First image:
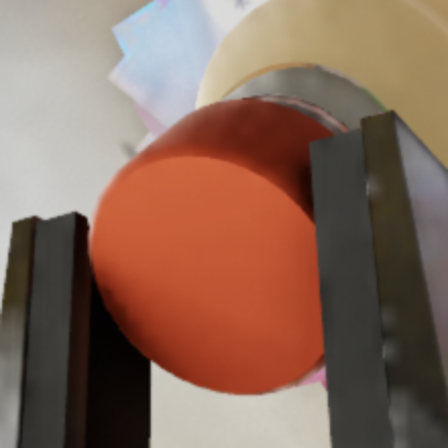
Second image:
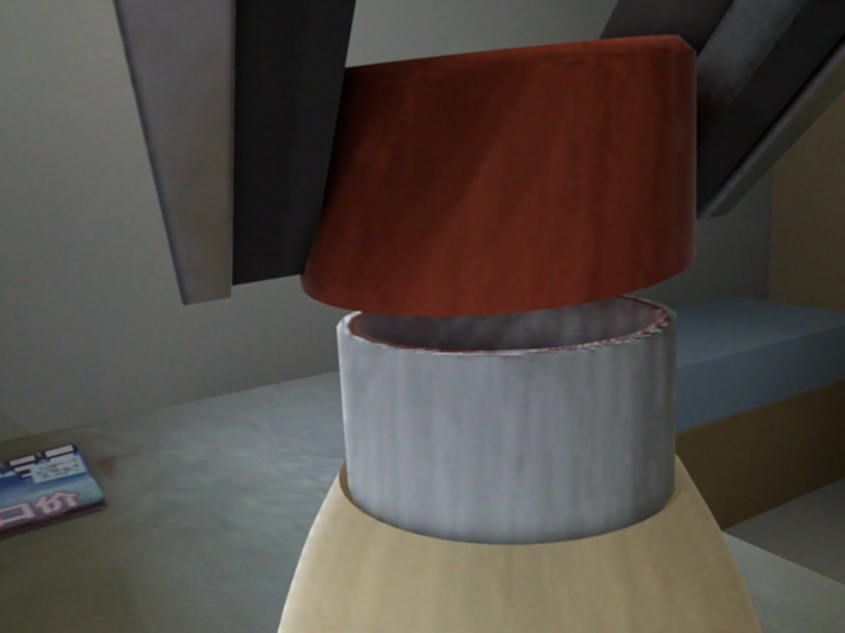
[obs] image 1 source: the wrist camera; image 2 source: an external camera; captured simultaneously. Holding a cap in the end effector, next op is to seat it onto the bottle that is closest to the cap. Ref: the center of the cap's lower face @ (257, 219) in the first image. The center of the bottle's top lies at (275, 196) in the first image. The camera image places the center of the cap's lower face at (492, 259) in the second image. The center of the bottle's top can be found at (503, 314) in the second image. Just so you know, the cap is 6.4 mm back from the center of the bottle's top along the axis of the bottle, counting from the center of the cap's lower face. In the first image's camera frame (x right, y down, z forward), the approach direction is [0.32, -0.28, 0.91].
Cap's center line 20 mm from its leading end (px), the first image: (209, 279)
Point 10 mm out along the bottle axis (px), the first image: (258, 217)
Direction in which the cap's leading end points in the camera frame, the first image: [0.36, -0.37, 0.86]
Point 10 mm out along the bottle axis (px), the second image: (501, 222)
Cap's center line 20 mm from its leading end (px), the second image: (477, 58)
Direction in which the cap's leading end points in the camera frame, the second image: [0.10, 0.95, 0.29]
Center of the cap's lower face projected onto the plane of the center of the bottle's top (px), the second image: (494, 318)
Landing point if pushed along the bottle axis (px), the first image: (268, 206)
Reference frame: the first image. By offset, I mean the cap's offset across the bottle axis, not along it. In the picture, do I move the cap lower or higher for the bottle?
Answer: Move it higher in the picture.
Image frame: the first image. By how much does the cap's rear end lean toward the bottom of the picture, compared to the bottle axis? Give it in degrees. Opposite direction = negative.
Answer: 6
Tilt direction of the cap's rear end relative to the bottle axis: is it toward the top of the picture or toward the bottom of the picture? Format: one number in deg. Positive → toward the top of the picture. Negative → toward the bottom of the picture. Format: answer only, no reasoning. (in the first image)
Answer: -6
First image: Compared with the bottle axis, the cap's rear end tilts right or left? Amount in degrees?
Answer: Left, 3°
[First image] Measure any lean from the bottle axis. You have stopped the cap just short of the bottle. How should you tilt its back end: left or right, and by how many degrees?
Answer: Right, 3°
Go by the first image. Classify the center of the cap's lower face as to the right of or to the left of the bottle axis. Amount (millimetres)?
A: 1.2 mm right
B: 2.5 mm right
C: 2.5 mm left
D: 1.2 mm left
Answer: D
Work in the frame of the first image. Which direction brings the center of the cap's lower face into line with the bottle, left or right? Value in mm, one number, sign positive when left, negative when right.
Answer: -1.2
